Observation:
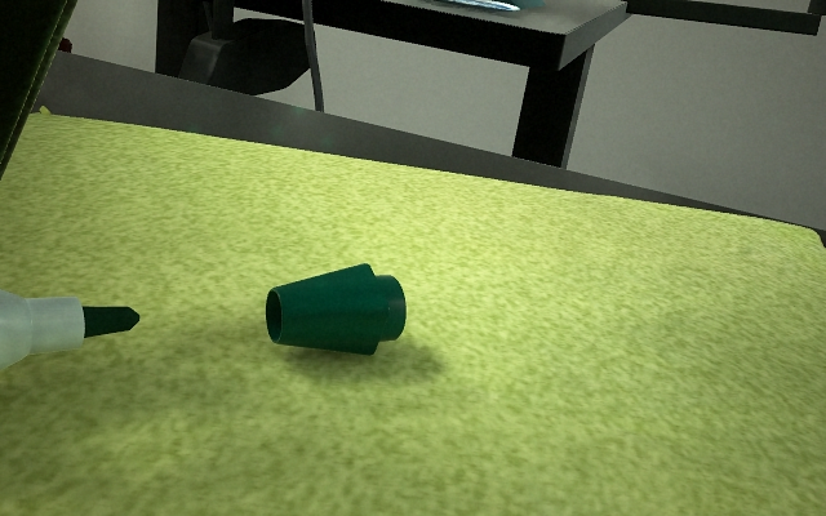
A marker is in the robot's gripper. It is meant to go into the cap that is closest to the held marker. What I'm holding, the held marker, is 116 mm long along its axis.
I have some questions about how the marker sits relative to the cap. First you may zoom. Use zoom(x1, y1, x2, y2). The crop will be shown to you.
zoom(0, 96, 420, 516)
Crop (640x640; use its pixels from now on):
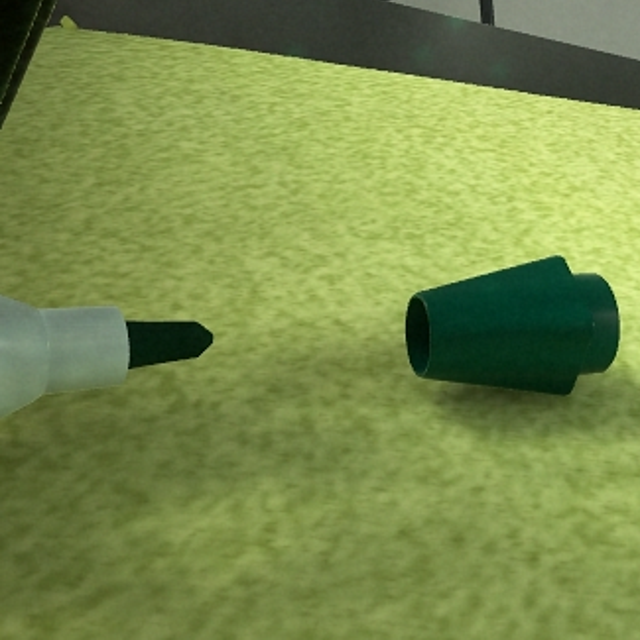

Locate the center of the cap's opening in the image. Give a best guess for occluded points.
(417, 335)

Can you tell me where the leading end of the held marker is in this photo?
(211, 337)

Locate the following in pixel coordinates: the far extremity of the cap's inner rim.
(406, 336)

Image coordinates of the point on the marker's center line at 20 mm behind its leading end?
(47, 351)

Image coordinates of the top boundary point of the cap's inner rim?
(415, 296)

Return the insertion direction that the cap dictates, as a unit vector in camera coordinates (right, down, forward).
[0.89, -0.04, 0.46]

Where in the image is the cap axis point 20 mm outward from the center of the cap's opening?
(274, 345)

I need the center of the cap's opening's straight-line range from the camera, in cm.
18.6 cm

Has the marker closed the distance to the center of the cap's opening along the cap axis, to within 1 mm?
no

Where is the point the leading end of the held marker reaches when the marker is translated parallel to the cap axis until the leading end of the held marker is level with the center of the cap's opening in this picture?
(422, 324)

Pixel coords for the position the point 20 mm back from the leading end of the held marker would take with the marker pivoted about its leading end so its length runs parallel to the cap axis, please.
(42, 349)

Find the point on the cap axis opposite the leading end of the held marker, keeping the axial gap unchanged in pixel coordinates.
(208, 350)

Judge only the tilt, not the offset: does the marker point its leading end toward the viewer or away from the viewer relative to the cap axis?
away

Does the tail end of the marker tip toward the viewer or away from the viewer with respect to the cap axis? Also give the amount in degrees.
toward, 11.4 degrees

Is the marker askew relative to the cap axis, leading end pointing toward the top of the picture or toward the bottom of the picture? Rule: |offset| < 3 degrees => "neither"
neither

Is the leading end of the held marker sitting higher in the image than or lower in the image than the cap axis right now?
higher

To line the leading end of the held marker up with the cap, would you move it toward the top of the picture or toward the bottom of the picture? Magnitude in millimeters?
down, 1.6 mm

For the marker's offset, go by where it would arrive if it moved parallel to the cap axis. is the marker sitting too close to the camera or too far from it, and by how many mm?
too close to the camera, 2.5 mm

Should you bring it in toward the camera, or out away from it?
Out away from it
